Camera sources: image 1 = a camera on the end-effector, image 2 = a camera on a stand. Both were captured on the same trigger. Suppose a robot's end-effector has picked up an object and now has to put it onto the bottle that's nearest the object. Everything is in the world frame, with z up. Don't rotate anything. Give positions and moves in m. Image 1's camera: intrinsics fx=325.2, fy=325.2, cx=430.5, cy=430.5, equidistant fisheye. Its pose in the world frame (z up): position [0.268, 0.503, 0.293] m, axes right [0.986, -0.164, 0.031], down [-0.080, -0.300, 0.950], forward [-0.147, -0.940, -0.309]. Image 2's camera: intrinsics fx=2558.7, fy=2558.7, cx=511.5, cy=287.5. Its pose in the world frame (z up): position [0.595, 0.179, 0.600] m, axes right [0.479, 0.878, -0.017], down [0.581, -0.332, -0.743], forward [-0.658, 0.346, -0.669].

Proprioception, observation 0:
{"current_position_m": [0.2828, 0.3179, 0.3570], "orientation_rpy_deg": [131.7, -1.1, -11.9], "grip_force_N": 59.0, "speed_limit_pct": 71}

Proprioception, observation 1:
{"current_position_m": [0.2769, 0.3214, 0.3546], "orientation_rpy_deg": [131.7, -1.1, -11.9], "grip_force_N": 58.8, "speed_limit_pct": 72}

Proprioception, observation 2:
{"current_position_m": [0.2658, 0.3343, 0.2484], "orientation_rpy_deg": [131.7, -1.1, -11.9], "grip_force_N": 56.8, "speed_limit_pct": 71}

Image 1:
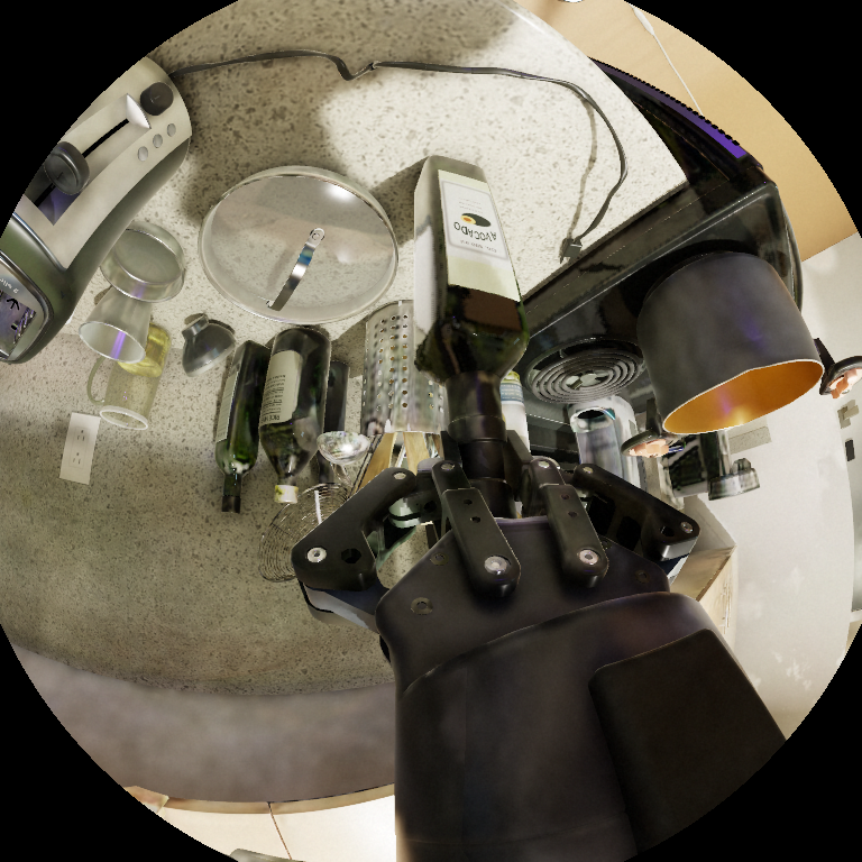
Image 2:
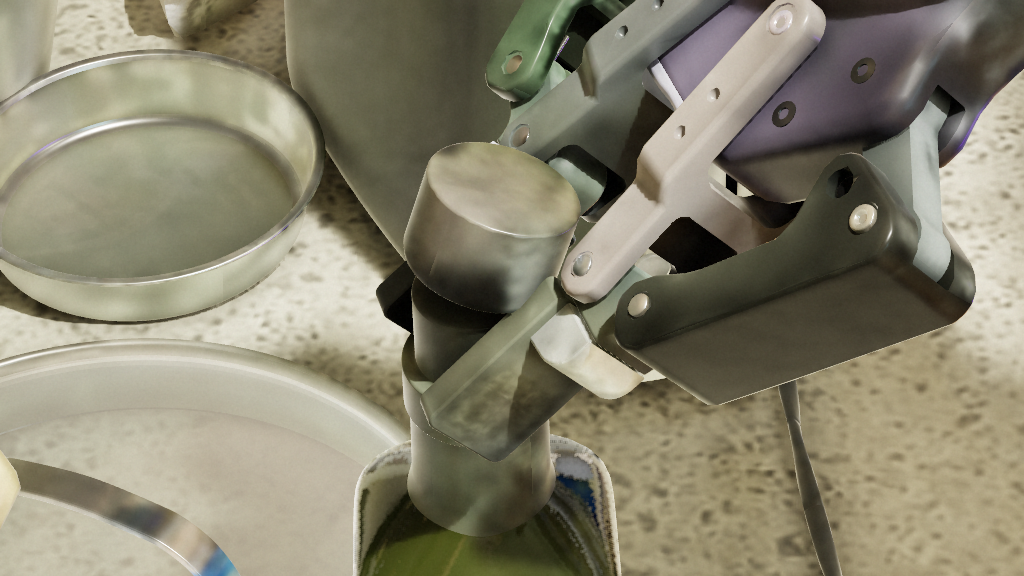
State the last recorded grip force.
56.8 N
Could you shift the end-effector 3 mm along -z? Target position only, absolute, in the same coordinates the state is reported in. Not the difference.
[0.2658, 0.3343, 0.2454]
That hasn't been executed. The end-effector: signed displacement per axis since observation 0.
[-0.0170, 0.0164, -0.1086]
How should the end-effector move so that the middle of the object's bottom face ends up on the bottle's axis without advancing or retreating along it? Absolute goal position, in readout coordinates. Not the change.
[0.2651, 0.3341, 0.2484]
